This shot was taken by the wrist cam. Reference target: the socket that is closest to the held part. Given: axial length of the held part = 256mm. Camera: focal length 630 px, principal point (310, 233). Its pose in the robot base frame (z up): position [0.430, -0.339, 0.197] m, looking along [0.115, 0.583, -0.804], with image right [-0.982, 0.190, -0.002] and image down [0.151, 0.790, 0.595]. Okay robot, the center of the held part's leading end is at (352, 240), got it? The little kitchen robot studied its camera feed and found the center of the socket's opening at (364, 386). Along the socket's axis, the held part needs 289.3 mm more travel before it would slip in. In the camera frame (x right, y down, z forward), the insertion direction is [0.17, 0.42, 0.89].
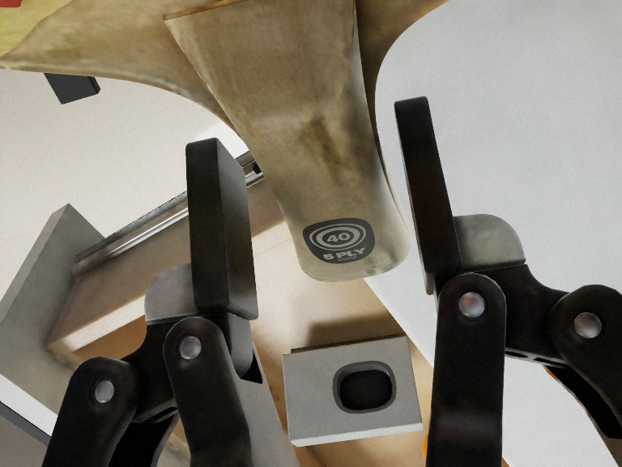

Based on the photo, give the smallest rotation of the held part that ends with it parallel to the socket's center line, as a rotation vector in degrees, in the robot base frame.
[1, 0, -1]
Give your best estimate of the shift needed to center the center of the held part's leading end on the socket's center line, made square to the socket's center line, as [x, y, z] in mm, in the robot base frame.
[21.6, -8.4, -15.8]
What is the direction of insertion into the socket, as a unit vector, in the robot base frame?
[0.00, 0.88, -0.47]
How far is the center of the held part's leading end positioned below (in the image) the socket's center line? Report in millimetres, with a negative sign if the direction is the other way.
+15.9
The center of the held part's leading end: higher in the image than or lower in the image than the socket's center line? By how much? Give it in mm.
lower, 15.9 mm
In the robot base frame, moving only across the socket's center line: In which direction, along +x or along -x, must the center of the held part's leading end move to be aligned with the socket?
+x
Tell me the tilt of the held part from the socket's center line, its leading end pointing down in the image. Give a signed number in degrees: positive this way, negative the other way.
-1
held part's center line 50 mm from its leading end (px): (325, 152)
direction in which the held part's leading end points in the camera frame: [0.18, 0.39, 0.90]
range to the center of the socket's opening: 46.8 cm
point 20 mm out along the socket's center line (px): (361, 381)
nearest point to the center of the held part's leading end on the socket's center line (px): (276, 198)
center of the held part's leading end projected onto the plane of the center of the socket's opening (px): (397, 408)
